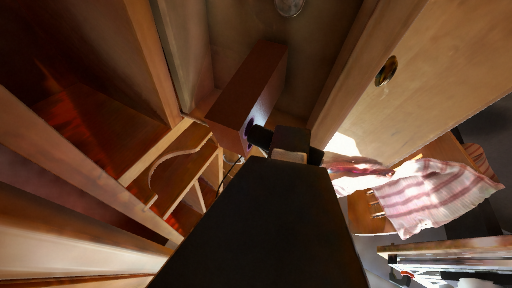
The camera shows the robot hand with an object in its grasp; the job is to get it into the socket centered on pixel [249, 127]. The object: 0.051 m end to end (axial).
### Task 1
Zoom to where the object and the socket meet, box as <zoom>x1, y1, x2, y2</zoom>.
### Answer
<zoom>210, 80, 340, 210</zoom>
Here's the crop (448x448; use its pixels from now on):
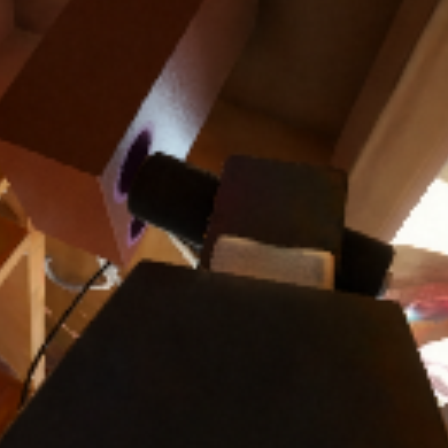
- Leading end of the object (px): [142, 181]
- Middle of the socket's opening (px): [134, 162]
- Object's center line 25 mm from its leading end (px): [256, 227]
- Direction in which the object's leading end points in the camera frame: [-0.87, -0.36, 0.34]
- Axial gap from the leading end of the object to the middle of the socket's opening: 6 mm
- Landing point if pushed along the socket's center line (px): [117, 172]
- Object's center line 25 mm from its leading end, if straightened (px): [258, 226]
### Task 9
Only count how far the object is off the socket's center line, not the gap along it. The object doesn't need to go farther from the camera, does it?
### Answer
Yes, it does.
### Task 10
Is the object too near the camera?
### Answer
Yes
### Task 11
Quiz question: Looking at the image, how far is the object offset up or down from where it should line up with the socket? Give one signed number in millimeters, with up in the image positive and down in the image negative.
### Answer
-3 mm
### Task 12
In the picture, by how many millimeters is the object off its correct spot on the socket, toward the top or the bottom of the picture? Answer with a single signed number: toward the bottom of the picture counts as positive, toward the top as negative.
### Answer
+3 mm
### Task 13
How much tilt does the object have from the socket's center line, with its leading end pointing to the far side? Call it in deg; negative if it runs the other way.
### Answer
+5.7
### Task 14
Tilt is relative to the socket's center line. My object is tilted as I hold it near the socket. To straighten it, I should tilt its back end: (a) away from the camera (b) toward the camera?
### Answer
a
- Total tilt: 5.7°
